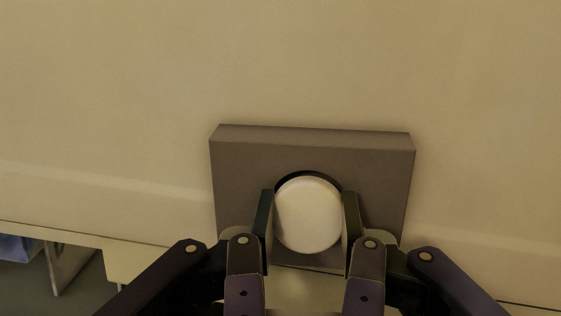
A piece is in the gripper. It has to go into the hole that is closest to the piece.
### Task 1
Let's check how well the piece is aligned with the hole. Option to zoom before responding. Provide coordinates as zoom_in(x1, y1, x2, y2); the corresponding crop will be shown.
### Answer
zoom_in(250, 150, 380, 280)
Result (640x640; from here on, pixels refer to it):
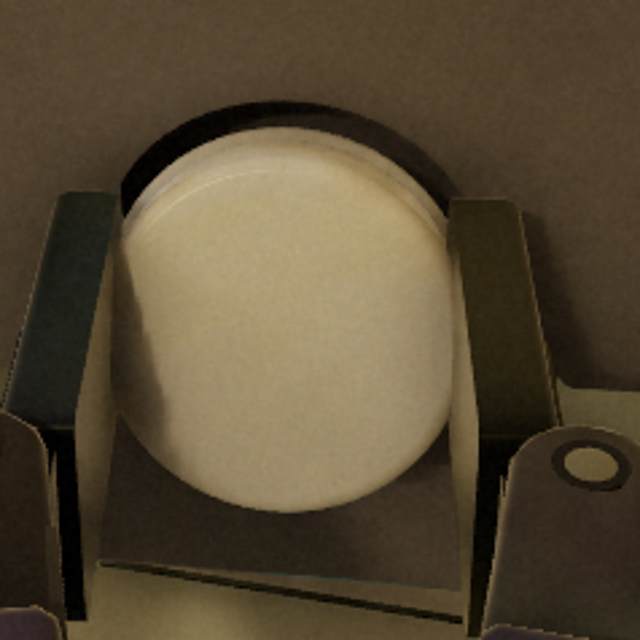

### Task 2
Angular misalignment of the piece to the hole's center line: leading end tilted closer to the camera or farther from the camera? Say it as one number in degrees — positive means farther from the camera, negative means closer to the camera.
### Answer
26

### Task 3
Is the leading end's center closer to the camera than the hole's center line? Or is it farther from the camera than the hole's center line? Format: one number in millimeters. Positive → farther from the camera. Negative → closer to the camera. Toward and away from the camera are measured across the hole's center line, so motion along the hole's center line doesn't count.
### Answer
-0.4

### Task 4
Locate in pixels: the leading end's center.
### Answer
(287, 301)

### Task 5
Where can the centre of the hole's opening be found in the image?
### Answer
(291, 260)

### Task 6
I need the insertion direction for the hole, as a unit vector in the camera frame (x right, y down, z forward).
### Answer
[0.12, -0.45, 0.89]

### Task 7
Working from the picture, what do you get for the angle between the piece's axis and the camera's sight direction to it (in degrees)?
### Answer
9

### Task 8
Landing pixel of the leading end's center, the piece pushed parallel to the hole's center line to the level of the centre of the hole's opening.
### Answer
(291, 257)

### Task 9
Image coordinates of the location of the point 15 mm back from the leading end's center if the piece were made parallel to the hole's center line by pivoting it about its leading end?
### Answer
(278, 390)

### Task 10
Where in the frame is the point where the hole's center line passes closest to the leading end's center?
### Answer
(286, 304)
